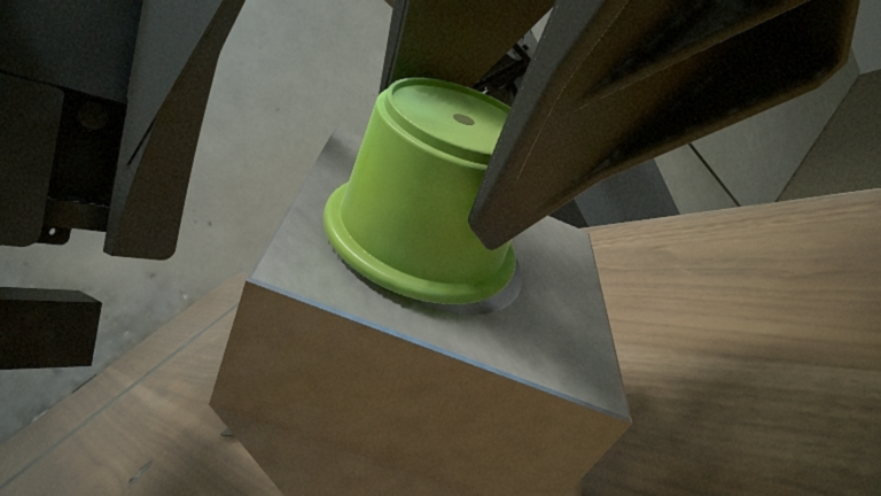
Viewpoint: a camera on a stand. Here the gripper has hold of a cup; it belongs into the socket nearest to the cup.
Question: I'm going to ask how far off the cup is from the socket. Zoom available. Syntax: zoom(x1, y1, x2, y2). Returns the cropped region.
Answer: zoom(230, 30, 640, 440)
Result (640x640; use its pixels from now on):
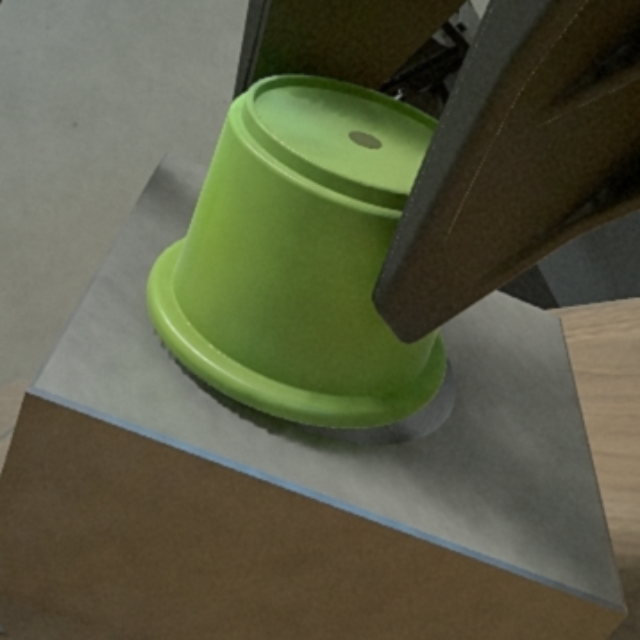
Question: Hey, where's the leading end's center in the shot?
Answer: (298, 324)
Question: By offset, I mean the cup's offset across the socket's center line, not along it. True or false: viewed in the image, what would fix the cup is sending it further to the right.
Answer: True
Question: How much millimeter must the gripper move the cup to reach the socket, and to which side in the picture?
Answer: 3 mm to the right
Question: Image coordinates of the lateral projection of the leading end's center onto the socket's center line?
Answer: (322, 321)
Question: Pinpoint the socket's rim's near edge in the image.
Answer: (276, 418)
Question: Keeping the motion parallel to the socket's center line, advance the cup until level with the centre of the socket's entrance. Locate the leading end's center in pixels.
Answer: (293, 335)
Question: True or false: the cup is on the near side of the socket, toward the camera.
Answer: True
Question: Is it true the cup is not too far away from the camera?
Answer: Yes
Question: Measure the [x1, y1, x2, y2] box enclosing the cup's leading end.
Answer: [145, 239, 441, 430]
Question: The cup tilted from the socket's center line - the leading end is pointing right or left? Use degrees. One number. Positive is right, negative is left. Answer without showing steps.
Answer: 5
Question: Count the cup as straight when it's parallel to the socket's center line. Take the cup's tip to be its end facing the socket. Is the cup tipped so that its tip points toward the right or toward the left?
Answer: Its tip points toward the right.
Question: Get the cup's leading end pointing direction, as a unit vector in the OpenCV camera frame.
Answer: [-0.31, 0.78, 0.54]
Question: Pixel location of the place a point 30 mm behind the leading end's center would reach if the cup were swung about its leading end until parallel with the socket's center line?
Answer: (373, 170)
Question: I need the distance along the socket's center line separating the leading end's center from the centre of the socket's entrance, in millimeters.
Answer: 2 mm
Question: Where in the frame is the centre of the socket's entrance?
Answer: (317, 331)
